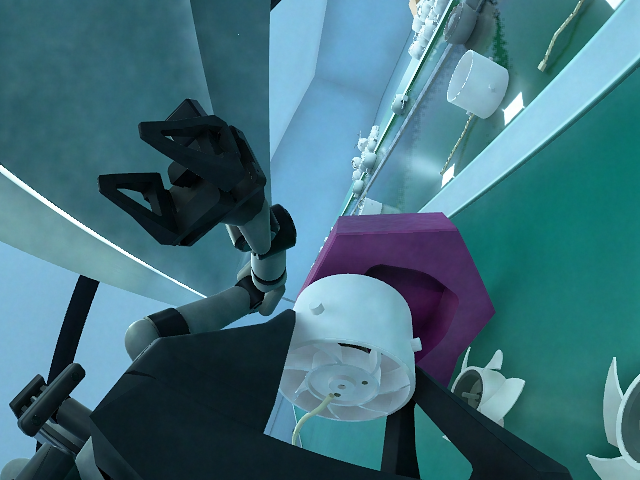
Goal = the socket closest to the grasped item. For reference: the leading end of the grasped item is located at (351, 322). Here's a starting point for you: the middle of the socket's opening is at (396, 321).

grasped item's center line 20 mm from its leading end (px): (346, 358)
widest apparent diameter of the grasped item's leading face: 118 px
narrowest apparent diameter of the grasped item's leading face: 86 px
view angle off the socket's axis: 36°
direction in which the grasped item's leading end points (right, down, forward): [0.18, -0.47, 0.87]
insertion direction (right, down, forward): [0.10, -0.35, 0.93]
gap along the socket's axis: 6.4 mm
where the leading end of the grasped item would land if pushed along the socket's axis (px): (352, 314)
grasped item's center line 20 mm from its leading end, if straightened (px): (350, 354)

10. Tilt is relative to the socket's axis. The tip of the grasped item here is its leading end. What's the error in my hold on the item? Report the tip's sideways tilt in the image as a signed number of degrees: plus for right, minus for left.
5°

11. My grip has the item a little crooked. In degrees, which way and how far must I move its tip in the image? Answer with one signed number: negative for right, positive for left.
5°

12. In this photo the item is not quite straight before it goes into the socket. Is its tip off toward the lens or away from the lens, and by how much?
Toward the lens, 7°

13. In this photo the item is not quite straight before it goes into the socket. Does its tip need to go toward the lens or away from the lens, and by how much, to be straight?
Away from the lens, 7°

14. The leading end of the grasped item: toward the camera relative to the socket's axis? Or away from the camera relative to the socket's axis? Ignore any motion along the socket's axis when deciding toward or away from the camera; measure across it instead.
toward

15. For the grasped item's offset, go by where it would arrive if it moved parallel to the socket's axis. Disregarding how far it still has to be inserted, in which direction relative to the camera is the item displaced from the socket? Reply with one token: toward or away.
toward
